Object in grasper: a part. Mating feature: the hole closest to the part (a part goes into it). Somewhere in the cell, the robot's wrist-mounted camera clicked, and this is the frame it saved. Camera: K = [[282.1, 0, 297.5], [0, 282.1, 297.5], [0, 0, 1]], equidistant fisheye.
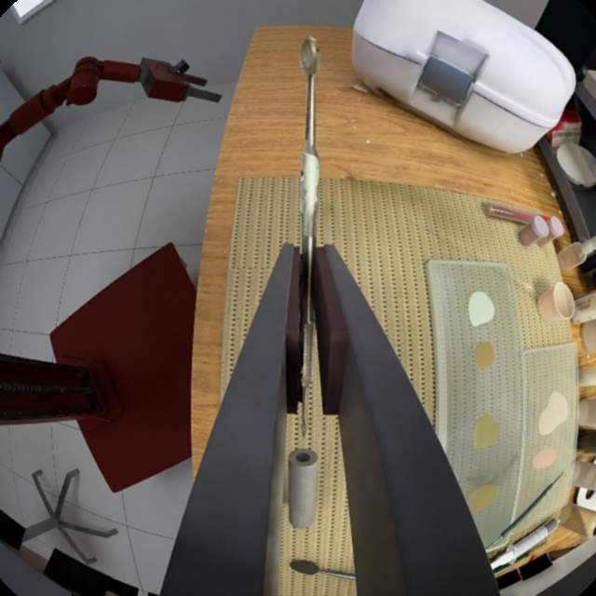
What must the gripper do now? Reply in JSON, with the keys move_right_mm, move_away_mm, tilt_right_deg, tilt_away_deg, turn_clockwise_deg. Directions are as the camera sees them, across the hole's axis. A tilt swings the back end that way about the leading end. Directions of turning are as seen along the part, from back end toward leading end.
{"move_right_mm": 0.0, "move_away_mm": 8.2, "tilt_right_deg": 0, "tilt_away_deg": 12, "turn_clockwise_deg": 0}
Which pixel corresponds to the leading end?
[303, 438]
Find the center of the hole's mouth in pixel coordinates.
[303, 457]
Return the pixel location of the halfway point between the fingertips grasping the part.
[308, 273]
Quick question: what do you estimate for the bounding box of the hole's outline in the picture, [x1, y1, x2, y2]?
[295, 452, 310, 461]
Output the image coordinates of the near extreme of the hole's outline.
[302, 461]
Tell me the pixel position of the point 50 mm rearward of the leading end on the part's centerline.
[306, 356]
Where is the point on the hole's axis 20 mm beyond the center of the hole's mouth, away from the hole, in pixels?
[303, 429]
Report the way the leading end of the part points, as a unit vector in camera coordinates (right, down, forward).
[-0.01, 0.93, 0.37]
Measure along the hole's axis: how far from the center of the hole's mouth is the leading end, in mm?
20.3 mm
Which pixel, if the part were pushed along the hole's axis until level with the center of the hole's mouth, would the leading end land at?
[302, 467]
